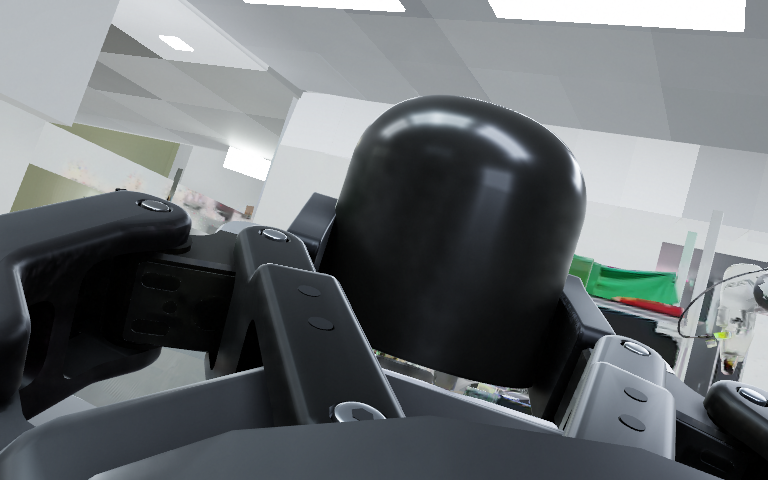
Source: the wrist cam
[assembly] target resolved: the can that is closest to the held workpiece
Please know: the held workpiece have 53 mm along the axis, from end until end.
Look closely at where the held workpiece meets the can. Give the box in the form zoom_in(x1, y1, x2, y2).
zoom_in(250, 100, 590, 440)
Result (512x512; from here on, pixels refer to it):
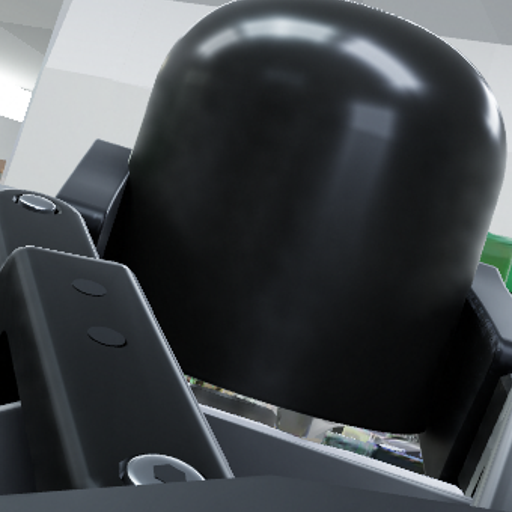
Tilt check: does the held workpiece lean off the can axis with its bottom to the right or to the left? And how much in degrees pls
left, 1 deg
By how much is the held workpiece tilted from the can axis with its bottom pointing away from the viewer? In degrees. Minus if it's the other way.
8
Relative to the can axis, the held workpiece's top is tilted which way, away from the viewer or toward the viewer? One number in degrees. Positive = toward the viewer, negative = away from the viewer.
8
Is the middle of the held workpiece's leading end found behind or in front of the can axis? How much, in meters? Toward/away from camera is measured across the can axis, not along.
Can't tell exactly from this view: somewhere between 0.0070 m in front and 0.0190 m behind. I'd look again from closer, or from another side.
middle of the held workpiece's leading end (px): [250, 367]
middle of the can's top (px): [223, 394]
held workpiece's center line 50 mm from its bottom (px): [355, 39]
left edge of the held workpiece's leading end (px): [80, 311]
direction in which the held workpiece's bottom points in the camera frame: [-0.30, 0.95, 0.01]
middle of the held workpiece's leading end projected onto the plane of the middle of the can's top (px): [240, 400]
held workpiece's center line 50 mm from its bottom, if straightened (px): [347, 49]
